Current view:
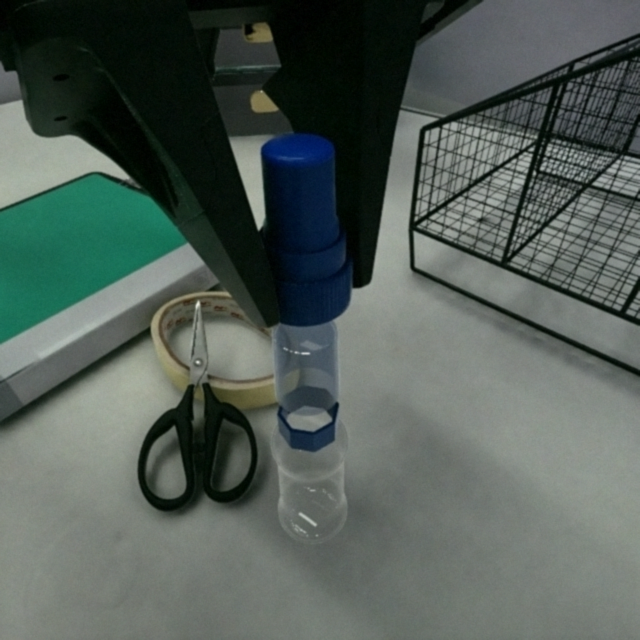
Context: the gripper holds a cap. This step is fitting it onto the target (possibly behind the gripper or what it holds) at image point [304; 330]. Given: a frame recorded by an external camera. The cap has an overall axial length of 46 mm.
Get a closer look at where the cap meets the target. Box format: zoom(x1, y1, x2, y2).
zoom(140, 140, 450, 450)
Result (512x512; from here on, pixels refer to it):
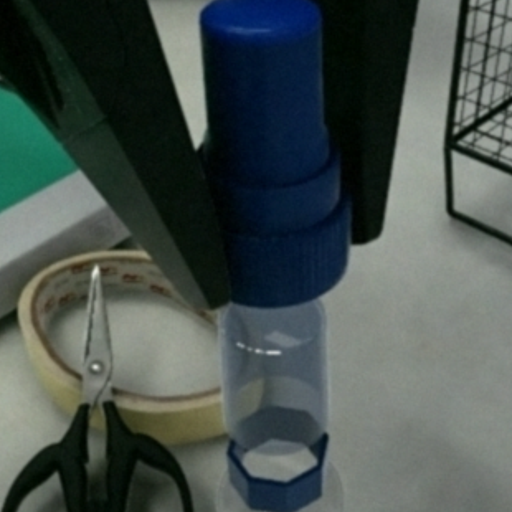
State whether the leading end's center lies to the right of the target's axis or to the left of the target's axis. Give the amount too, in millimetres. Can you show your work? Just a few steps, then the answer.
Leading end at [271, 258], target at [272, 314]
Gap along the axis ≈ 10.6 mm
Pushed straight on, it lands at [273, 302]
Its miss has a component of 1.7 px to the right
Scale that way ≈ 5.3 px/mm
Offset = 1.7 / 5.3 = 0.3 mm
Final answer: 0.3 mm right
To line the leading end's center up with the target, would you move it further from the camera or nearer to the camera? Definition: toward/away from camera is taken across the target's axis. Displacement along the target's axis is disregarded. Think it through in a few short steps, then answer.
Leading end at [271, 258], target at [272, 314]
Gap along the axis ≈ 10.6 mm
Pushed straight on, it lands at [273, 302]
Its miss has a component of 11.7 px further from the camera
Scale that way ≈ 3.55 px/mm
Offset = 11.7 / 3.55 = 3.3 mm
Final answer: Nearer
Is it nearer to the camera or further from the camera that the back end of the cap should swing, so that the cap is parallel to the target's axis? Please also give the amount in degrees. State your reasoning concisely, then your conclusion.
If it were straight, the cap would be seen about 52° from end-on
It's seen about 52° from end-on
Its back end leans 52 - 52 = 0°
Final answer: 0°
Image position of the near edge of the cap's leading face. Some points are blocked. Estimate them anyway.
[274, 309]
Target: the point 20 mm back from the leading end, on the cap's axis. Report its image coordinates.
[267, 162]
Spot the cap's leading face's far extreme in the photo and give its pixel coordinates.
[269, 215]
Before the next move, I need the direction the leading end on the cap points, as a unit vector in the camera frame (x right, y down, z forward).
[0.02, 0.76, 0.65]
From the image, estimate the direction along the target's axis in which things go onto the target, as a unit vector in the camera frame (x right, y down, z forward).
[0.01, 0.75, 0.66]
